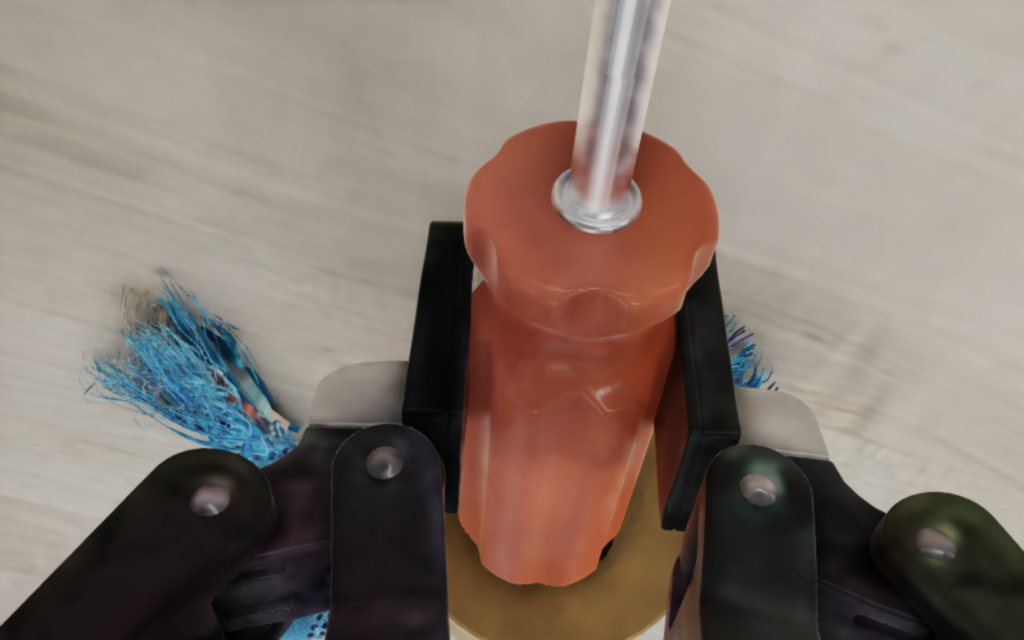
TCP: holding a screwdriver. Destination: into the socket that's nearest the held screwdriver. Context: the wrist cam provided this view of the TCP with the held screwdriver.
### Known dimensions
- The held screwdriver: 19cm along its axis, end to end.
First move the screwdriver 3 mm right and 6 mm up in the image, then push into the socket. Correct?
No. Tilt the screwdriver's rear end 2° left and 13° down in the image, pivoting on its leading end. Then make that move, and push it straight in.
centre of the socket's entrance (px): (553, 493)
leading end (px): (538, 519)
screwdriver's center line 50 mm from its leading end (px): (565, 368)
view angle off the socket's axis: 14°
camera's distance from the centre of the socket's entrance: 18.9 cm
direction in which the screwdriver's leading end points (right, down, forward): [-0.05, 0.60, 0.80]

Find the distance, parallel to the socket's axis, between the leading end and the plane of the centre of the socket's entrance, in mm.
Unclear when looking along the axis: roughly 0 to 9 mm. A look from the side would help.
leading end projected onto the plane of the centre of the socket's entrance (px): (537, 525)
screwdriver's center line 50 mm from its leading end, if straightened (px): (554, 442)
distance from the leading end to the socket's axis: 7 mm
